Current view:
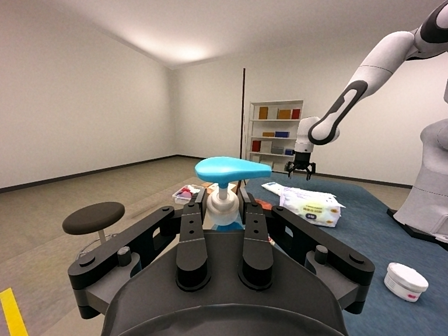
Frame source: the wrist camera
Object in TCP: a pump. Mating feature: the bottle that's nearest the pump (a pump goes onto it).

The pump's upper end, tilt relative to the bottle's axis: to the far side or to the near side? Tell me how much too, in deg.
Near side, 24 degrees

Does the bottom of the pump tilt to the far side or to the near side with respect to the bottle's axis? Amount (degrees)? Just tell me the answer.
Far side, 24 degrees

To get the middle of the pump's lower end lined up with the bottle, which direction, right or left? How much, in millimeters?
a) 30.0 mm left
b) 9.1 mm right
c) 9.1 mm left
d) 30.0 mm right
b

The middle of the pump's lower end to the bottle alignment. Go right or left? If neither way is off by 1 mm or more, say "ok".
Right

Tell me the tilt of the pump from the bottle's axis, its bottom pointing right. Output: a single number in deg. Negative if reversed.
0

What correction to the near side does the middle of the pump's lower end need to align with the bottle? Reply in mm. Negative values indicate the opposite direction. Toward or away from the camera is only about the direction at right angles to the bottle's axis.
13.3

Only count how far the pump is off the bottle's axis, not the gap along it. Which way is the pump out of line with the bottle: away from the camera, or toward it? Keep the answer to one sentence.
It is out of line away from the camera.

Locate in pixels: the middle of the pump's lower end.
(222, 210)

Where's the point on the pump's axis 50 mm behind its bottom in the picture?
(223, 179)

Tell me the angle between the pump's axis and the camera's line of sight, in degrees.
33 degrees

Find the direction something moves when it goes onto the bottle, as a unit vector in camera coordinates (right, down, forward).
[-0.03, 0.96, 0.27]

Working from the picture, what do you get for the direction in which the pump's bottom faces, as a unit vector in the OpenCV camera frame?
[-0.02, 0.77, 0.64]

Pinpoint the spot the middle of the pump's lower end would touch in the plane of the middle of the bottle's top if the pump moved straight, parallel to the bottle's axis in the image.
(222, 220)
